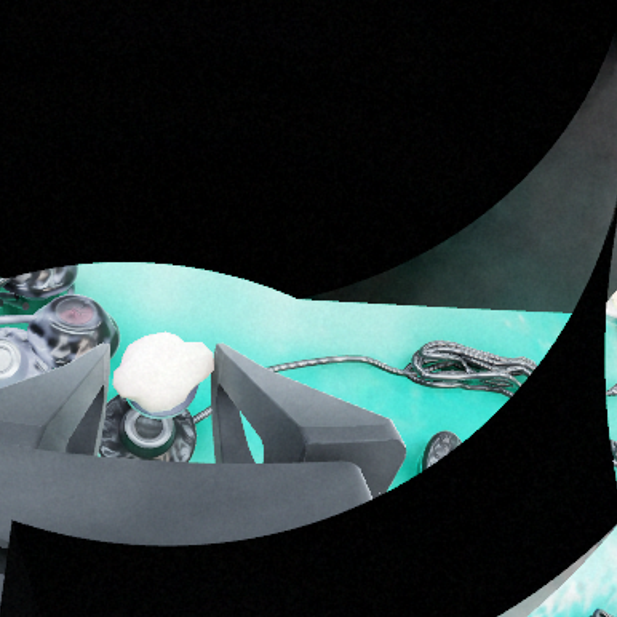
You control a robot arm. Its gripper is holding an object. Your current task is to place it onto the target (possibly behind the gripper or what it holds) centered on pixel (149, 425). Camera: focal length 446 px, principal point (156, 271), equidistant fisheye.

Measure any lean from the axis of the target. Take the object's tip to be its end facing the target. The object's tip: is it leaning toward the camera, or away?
away
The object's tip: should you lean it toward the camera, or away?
toward
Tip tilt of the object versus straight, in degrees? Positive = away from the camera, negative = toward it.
+14°
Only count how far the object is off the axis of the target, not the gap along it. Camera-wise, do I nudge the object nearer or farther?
nearer
